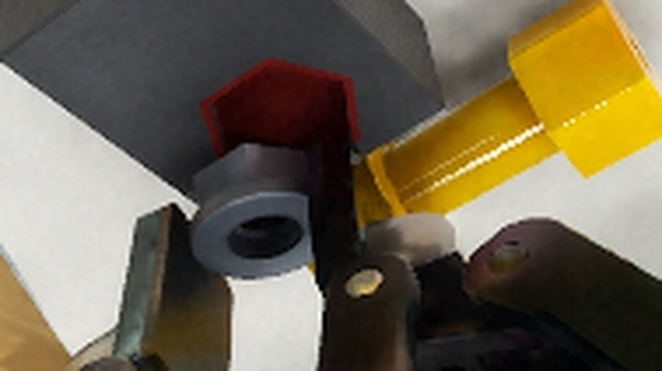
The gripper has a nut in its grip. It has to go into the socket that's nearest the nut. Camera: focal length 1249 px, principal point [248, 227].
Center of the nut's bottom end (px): [253, 180]
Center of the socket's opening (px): [281, 121]
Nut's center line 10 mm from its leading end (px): [263, 229]
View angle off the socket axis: 45 degrees
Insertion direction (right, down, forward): [-0.08, -0.76, 0.65]
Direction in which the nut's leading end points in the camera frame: [-0.16, -0.80, 0.57]
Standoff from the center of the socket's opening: 4.0 mm
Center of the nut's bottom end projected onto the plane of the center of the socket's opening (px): [251, 163]
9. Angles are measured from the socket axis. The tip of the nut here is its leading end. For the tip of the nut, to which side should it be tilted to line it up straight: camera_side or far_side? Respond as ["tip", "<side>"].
["tip", "far_side"]
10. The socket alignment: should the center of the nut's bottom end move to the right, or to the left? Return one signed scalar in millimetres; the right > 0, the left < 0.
+5.7
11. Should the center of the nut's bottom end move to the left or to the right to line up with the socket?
Right
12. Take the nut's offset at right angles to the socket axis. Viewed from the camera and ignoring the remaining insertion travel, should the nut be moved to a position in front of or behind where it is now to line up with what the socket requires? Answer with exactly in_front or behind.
in_front
